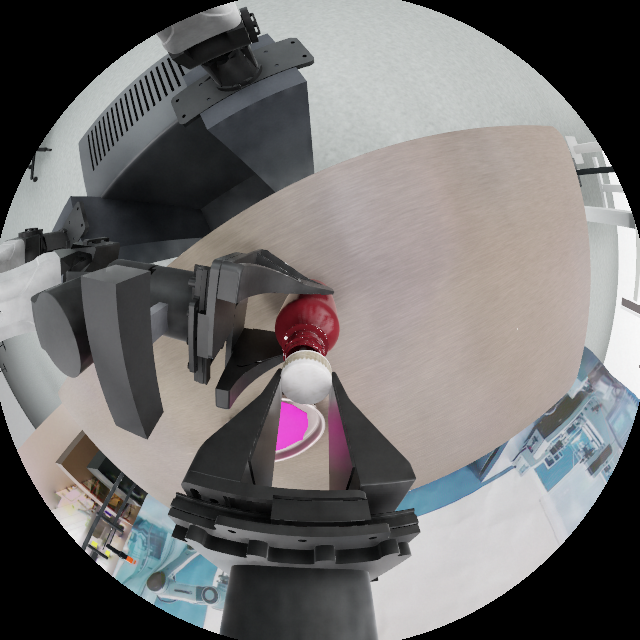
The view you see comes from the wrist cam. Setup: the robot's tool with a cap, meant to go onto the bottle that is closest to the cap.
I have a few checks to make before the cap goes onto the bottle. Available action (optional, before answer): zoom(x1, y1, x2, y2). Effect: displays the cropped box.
zoom(240, 330, 340, 430)
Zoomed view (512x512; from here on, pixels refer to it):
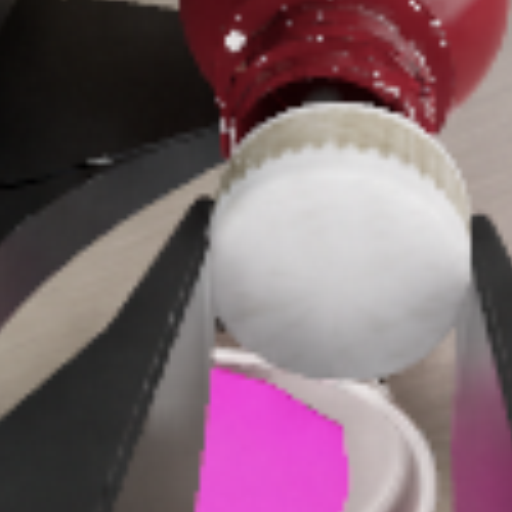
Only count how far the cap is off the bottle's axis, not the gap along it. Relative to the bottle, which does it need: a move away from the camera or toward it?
toward
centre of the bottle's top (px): [323, 155]
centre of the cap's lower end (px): [342, 213]
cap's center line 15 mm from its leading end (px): [335, 286]
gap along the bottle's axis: 5.7 mm
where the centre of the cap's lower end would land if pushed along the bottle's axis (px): [344, 187]
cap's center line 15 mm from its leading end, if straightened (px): [335, 288]
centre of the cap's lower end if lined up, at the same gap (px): [320, 180]
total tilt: 1 degree
